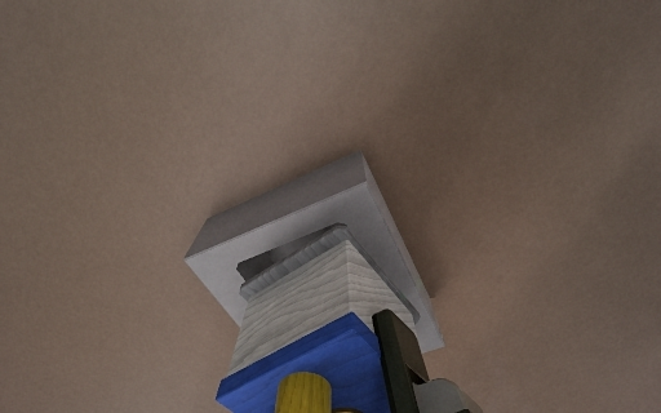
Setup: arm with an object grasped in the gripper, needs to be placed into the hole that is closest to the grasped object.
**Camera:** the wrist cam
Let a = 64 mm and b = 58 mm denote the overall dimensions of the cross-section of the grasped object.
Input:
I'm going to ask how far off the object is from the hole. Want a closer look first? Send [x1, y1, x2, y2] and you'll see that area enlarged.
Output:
[230, 73, 570, 413]
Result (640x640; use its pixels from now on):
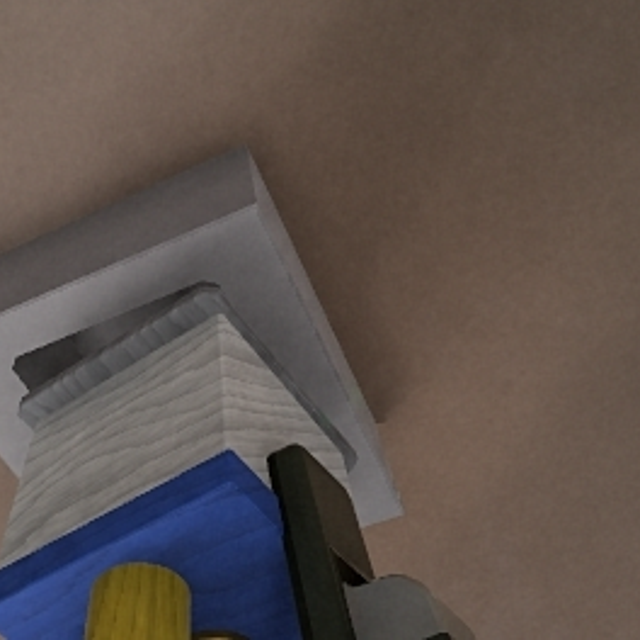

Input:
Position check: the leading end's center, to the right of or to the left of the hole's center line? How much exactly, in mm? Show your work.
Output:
Leading end at [190, 428], hole at [165, 410]
Gap along the axis ≈ 16.2 mm
Pushed straight in, it lands at [191, 385]
Its miss has a component of 25.2 px to the right
Scale that way ≈ 3.73 px/mm
Offset = 25.2 / 3.73 = 6.8 mm
=> 6.8 mm right

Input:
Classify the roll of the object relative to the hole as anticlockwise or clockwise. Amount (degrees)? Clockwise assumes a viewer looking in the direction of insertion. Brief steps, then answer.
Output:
Across its leading end, its midline runs from [99, 478] to [291, 373]
Matched to the hole, that would run from [87, 465] to [302, 388]
So it's rolled about 11° anticlockwise
=> 11° anticlockwise

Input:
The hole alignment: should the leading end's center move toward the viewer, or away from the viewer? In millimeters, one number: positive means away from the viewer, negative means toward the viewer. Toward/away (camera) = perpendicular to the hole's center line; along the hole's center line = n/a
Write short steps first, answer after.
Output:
Leading end at [190, 428], hole at [165, 410]
Gap along the axis ≈ 16.2 mm
Pushed straight in, it lands at [191, 385]
Its miss has a component of 26.4 px toward the viewer
Scale that way ≈ 2.9 px/mm
Offset = 26.4 / 2.9 = 9.1 mm
=> 9.1
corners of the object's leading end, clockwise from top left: [13, 400], [211, 277], [360, 455], [174, 546]
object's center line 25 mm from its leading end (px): [190, 512]
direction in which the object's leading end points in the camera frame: [0.01, -0.48, 0.87]
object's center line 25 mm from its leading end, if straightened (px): [190, 511]
